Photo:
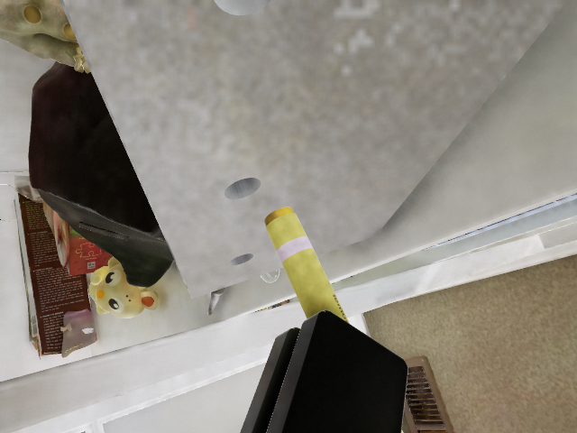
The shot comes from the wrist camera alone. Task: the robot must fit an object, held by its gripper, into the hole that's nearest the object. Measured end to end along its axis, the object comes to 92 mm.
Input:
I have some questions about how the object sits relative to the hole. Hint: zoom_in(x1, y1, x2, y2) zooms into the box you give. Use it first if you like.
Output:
zoom_in(150, 110, 380, 340)
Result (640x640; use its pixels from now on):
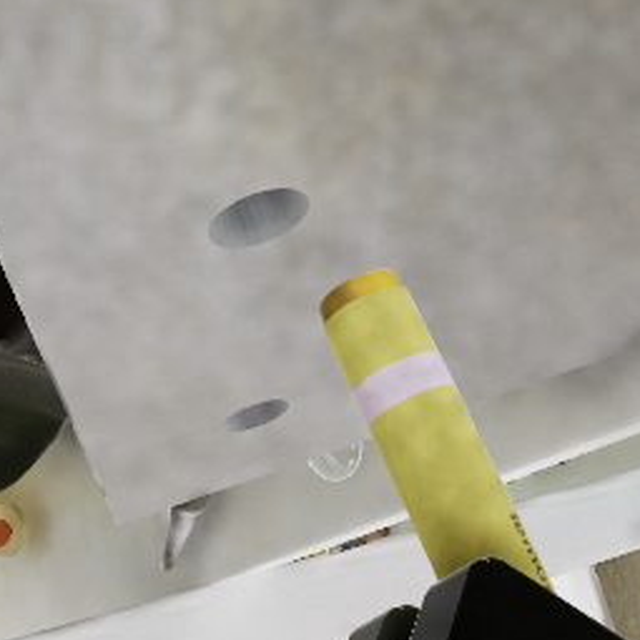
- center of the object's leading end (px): [356, 290]
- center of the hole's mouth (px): [259, 219]
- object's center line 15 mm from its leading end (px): [432, 450]
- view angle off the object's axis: 70°
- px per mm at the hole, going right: 11.6
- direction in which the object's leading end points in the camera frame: [-0.41, -0.85, 0.32]
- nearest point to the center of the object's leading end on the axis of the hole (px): [295, 314]
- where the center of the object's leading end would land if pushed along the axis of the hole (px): [317, 196]
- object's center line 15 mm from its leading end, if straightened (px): [423, 452]
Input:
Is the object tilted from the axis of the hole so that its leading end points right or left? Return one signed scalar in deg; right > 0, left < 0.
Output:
-3
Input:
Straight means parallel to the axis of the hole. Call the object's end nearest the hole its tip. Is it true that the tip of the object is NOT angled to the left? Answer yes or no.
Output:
no
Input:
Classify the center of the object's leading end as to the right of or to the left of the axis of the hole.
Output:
right
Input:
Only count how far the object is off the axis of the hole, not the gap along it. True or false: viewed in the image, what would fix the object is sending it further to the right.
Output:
False
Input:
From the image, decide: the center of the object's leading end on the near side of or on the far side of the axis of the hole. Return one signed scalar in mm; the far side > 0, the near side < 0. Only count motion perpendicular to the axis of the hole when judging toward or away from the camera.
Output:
0.0
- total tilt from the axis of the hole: 3°
